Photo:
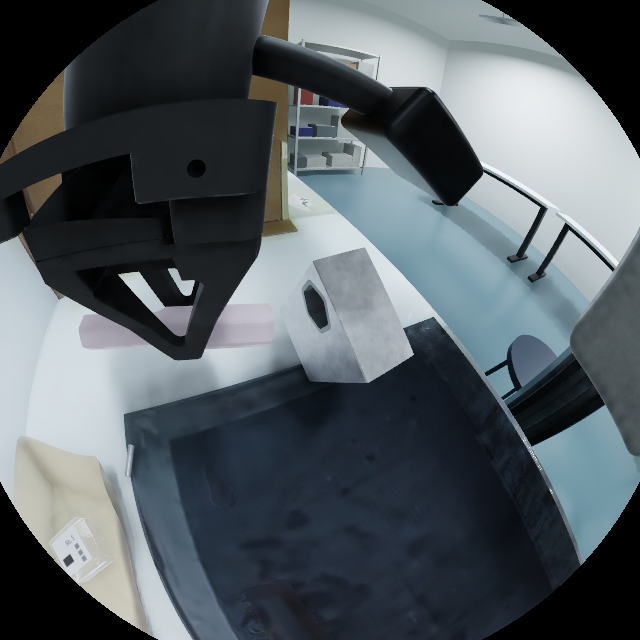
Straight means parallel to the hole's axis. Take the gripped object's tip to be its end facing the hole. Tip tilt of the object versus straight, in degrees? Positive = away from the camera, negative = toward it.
-2°
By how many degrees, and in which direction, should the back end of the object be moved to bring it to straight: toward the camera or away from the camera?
2°, toward the camera
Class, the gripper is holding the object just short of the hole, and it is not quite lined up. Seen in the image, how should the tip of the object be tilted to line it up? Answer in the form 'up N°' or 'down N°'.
up 18°
